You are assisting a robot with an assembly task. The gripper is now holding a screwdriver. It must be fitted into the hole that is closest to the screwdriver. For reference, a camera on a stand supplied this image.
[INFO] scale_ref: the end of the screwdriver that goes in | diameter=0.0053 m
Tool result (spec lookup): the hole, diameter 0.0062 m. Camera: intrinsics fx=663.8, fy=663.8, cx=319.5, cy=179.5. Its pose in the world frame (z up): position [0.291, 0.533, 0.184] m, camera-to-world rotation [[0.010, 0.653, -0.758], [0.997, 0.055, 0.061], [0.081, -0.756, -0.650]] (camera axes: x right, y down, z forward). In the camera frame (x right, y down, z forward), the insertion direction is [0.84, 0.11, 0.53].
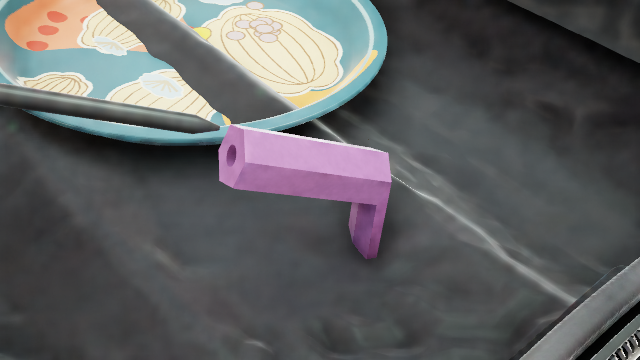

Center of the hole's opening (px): (231, 155)
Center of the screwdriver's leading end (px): (219, 128)
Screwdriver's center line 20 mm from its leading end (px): (144, 116)
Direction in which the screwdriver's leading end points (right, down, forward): [0.88, 0.11, 0.46]
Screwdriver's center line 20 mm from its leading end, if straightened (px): (146, 116)
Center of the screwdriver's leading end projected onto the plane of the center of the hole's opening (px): (230, 129)
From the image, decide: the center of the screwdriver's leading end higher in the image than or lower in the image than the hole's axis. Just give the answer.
Higher
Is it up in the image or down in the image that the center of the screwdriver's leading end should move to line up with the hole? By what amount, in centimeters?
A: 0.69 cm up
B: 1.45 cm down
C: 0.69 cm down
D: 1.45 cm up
C
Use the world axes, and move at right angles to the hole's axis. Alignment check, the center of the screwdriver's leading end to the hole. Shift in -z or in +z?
-z
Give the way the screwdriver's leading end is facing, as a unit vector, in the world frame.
[-0.27, 0.91, -0.31]
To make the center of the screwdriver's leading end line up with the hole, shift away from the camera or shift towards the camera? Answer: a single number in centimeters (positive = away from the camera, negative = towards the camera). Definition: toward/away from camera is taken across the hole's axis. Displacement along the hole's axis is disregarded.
-0.32
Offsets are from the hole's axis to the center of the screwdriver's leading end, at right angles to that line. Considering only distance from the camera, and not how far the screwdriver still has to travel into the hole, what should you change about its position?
Move it closer to the camera
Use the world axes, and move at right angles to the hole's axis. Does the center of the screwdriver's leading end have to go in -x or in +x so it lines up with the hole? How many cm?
0.66 cm +x
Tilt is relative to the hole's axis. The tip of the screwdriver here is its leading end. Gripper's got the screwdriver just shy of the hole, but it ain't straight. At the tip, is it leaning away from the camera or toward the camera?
Toward
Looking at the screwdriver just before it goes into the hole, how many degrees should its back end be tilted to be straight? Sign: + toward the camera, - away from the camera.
+5°
